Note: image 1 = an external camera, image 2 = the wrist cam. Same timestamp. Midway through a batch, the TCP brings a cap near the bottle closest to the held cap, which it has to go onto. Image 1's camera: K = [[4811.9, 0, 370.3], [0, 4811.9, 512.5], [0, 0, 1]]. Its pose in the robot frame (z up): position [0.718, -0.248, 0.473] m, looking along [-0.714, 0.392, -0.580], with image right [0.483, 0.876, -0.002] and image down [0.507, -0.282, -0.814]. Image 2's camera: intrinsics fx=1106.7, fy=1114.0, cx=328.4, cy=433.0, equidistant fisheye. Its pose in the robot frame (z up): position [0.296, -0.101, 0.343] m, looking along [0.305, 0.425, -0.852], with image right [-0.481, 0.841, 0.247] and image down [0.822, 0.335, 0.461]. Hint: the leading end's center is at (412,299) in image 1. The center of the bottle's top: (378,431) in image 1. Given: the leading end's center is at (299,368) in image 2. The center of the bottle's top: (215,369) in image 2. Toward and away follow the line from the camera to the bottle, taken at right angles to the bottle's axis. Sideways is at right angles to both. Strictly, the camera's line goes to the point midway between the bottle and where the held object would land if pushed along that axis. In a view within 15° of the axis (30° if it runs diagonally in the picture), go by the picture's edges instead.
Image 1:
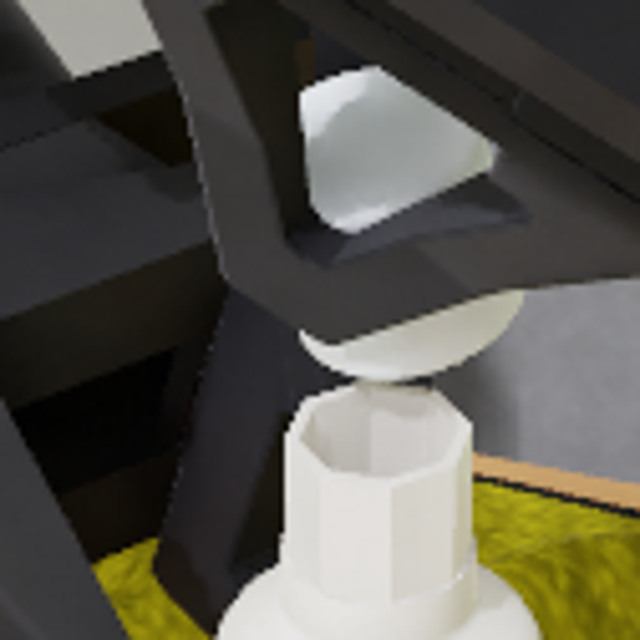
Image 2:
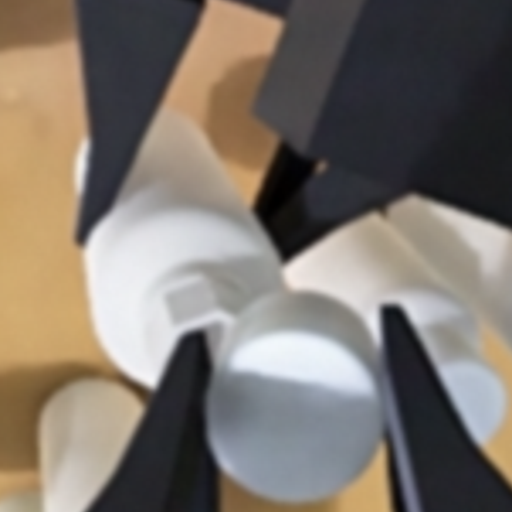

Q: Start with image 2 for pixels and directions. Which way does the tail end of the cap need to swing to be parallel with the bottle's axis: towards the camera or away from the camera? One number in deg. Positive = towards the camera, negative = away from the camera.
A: -12
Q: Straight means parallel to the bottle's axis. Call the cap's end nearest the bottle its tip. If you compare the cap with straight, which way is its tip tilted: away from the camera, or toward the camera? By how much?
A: Away from the camera, 12 degrees
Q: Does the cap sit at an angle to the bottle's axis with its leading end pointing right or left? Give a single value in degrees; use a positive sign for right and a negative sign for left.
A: 11
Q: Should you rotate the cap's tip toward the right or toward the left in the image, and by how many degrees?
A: Toward the left, 11°
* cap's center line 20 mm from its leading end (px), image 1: (368,160)
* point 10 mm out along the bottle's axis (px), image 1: (378,353)
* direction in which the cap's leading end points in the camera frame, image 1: [0.23, 0.70, 0.68]
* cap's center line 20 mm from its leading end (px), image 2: (295,414)
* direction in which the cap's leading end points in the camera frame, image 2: [0.00, -0.37, 0.93]
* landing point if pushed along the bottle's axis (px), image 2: (286,344)
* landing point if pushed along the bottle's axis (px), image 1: (412,371)
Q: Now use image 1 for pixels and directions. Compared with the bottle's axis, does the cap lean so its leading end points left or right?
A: right
